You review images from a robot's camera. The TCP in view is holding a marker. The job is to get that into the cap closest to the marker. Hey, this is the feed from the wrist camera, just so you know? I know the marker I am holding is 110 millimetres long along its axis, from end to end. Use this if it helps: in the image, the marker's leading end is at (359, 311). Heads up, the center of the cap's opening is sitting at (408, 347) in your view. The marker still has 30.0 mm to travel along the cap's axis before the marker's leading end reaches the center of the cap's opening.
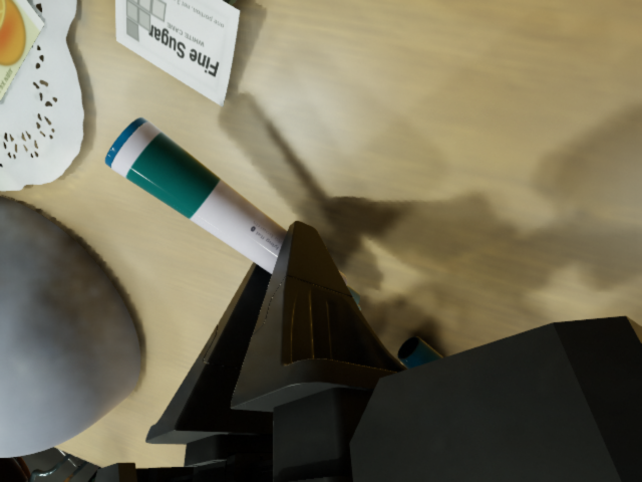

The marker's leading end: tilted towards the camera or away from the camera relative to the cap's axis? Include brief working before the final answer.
If it were straight, the marker would be seen about 73° from end-on
It's seen about 59° from end-on
Its back end leans 73 - 59 = 14° towards the camera, so its leading end points away from the camera
Answer: away
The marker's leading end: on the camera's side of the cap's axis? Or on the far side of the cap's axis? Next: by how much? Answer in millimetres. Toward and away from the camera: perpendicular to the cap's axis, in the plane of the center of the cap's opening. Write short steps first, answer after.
Leading end at (359, 311), cap at (408, 347)
Gap along the axis ≈ 30.0 mm
Pushed straight in, it lands at (408, 356)
Its miss has a component of 6.1 px towards the camera
Scale that way ≈ 1.06 px/mm
Offset = 6.1 / 1.06 = 5.8 mm
Answer: 5.8 mm to the camera's side
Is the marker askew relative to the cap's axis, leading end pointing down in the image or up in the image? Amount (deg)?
6° up
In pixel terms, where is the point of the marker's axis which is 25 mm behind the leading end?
(316, 279)
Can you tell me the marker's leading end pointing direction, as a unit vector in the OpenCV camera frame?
[0.74, 0.58, 0.34]
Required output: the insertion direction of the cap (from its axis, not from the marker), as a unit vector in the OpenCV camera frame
[0.72, 0.69, 0.10]
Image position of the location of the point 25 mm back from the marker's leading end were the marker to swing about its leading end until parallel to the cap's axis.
(318, 271)
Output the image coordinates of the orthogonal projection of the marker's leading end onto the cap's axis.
(361, 303)
